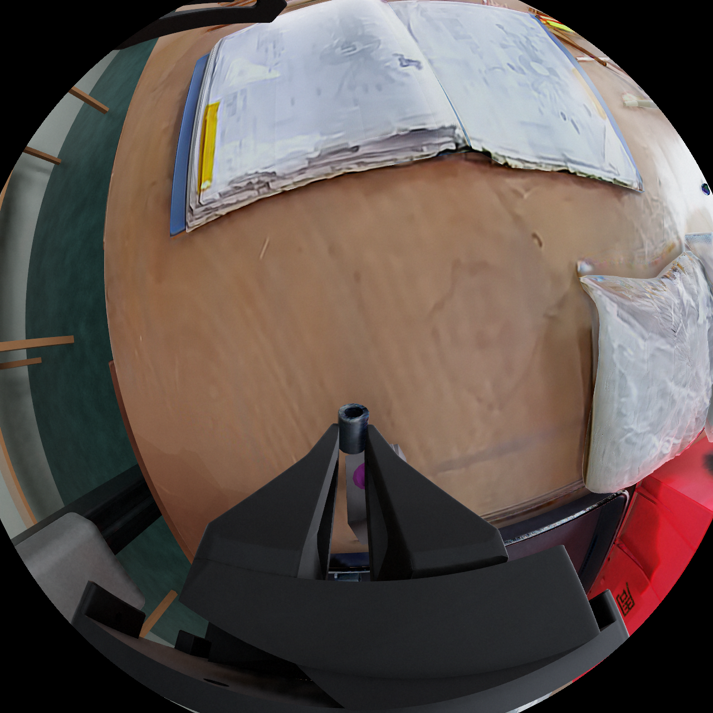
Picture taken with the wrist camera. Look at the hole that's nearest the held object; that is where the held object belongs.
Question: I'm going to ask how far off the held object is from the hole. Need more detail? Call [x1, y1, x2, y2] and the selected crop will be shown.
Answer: [310, 410, 440, 540]
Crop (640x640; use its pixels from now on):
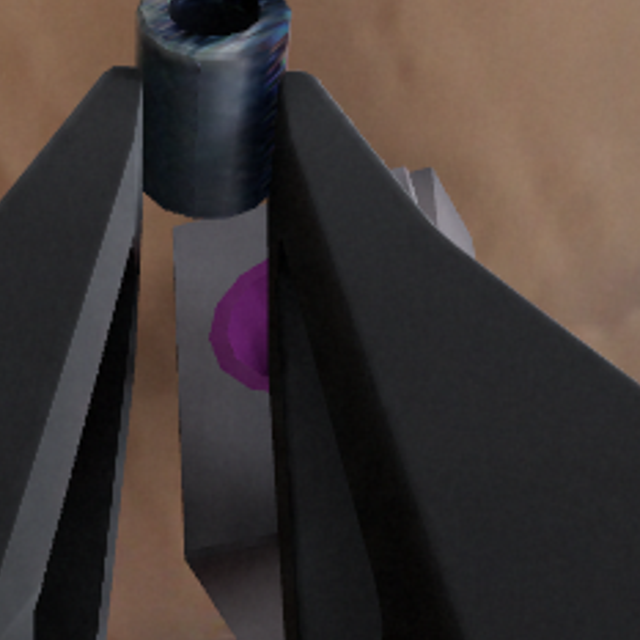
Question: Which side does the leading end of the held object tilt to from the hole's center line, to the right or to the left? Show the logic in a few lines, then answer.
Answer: Leading end at [206, 173]
10 mm back along its center line: [210, 88]
If it were straight, that would be at [172, 90]
The difference has a component of 36.1 px to the right
At about 11.73 px/mm, that's 36.1 / 11.73 = 3.1 mm
Its tail end leans asin(3.1 / 10) = 18° that way, so its leading end points to the left
=> Left
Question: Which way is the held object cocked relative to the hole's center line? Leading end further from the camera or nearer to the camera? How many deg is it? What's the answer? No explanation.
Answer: 6° further
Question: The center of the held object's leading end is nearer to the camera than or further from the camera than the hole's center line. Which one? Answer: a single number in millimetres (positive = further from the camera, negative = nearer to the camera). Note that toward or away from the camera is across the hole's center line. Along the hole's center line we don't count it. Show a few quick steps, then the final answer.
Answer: Leading end at [206, 173], hole at [306, 314]
Gap along the axis ≈ 20.1 mm
Pushed straight in, it lands at [266, 316]
Its miss has a component of 13.6 px further from the camera
Scale that way ≈ 7.19 px/mm
Offset = 13.6 / 7.19 = 1.9 mm
=> 1.9
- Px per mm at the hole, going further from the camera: 7.3
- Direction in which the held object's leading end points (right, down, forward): [-0.04, 0.91, 0.41]
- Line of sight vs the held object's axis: 47°
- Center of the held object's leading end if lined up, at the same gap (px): [249, 170]
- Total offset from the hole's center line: 4.1 mm
